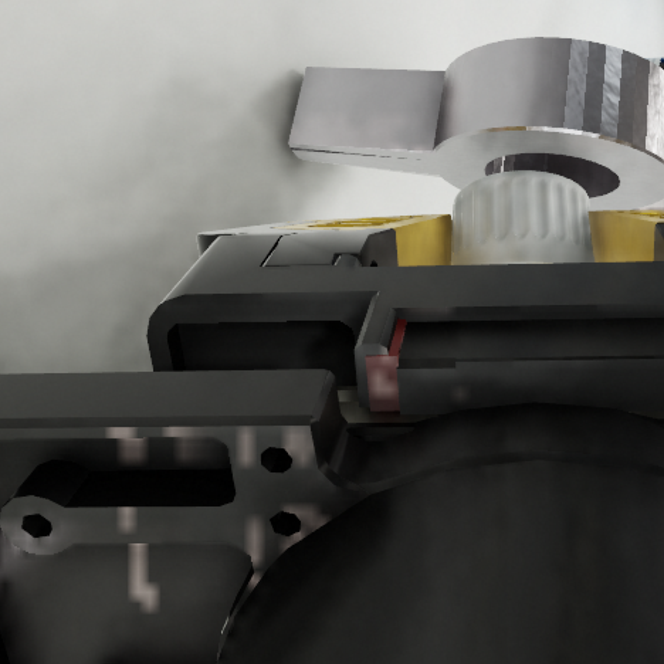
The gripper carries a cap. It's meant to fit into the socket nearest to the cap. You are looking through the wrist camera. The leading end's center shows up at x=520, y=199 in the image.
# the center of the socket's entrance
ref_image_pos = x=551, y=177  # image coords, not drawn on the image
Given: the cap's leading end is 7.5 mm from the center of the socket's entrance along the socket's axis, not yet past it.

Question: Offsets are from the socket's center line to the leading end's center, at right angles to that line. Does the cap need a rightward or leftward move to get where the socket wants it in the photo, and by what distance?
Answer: Rightward, 6.2 mm
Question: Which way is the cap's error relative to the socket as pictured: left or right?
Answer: Left
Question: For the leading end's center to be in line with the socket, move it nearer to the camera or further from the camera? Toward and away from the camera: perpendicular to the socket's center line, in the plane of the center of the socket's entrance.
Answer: further
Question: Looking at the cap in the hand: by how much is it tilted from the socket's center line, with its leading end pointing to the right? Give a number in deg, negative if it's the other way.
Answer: -7
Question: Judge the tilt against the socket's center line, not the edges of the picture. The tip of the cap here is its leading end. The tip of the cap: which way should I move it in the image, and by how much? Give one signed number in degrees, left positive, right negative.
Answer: -7°
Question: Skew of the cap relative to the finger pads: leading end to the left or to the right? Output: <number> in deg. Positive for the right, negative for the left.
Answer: 0
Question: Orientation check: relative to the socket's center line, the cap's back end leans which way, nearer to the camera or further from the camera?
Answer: nearer
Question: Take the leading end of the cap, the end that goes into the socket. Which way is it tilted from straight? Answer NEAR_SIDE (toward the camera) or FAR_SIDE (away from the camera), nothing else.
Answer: FAR_SIDE
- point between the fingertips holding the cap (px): x=519, y=242
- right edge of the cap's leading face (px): x=588, y=198
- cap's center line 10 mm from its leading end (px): x=522, y=242
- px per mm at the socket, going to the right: 4.4
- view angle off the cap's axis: 64 degrees
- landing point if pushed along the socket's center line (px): x=524, y=166
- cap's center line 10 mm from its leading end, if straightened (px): x=515, y=244
